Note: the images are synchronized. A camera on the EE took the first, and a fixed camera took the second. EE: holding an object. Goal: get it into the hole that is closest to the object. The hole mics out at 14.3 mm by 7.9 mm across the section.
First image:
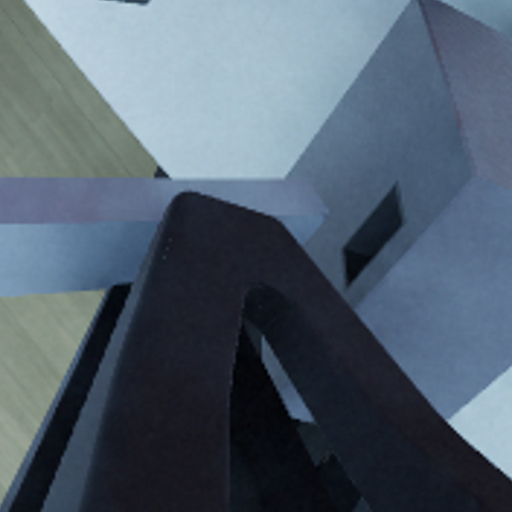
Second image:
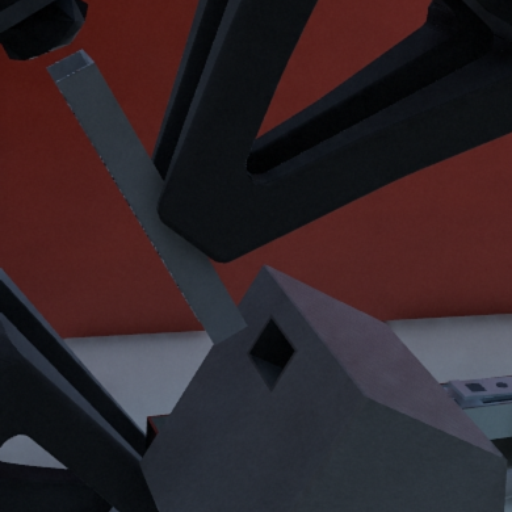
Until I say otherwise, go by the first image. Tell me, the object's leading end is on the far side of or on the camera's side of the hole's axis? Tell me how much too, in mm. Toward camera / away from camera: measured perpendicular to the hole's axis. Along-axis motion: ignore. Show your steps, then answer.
The first image: leading end at (293, 226), hole at (371, 236)
The second image: leading end at (222, 323), hole at (271, 352)
Let g be the gap along the axis, d the offset away from the first image's camera, and s the offset downward in the first image
s ≈ 2.4 mm
In the first image it looks 10.7 mm out along the axis: 0.9 g + 0.45 d = 10.7
In the second image it looks -1.1 mm across the axis (down is positive): 0.91 d - 0.41 s = -1.1
Solving: g = 12.0 mm, d = -0.1 mm
So: 0.1 mm to the camera's side
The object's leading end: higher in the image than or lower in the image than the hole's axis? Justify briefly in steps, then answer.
Leading end at (293, 226), hole at (371, 236)
Gap along the axis ≈ 12.1 mm
Pushed straight in, it lands at (365, 252)
Its miss has a component of 16.7 px down in the image
Scale that way ≈ 6.86 px/mm
Offset = 16.7 / 6.86 = 2.4 mm
So: lower
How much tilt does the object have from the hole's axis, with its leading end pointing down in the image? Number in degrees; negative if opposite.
-16
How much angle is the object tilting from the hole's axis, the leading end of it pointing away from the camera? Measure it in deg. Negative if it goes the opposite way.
28
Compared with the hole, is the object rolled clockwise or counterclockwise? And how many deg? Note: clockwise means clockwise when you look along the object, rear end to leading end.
2° counterclockwise
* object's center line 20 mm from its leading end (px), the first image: (182, 232)
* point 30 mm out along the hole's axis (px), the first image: (182, 165)
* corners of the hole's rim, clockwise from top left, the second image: (271, 317), (295, 350), (271, 388), (248, 353)
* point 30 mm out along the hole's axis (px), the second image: (124, 286)
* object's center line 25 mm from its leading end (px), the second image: (151, 203)
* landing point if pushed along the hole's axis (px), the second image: (279, 348)
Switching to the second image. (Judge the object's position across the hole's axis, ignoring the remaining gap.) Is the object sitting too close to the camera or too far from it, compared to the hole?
Too close
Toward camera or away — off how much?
2.2 mm toward the camera.
